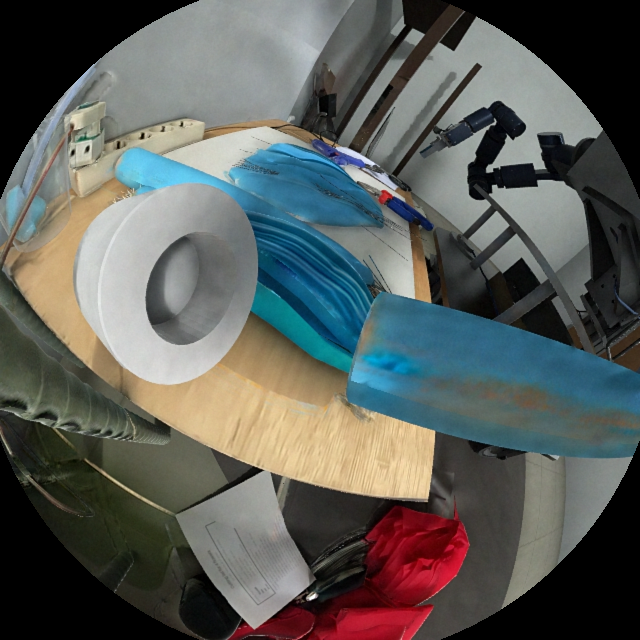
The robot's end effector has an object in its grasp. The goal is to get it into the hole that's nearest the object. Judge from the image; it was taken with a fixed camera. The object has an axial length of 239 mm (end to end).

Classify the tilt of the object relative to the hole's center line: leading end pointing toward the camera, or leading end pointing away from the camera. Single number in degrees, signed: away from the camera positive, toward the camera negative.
1

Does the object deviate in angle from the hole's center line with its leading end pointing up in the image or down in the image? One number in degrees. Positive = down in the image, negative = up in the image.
1

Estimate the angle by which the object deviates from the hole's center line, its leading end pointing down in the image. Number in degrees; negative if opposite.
1

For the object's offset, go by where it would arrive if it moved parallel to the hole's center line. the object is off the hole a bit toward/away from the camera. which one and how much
away, 21.3 mm

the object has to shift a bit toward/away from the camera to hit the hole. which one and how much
toward, 21.3 mm

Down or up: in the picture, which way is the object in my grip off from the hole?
down

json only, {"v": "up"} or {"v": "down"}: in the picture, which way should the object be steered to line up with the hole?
{"v": "up"}
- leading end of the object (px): (364, 345)
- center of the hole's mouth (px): (197, 288)
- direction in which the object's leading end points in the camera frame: [-0.91, -0.25, 0.33]
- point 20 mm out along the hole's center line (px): (239, 302)
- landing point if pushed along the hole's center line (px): (233, 304)
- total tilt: 1°
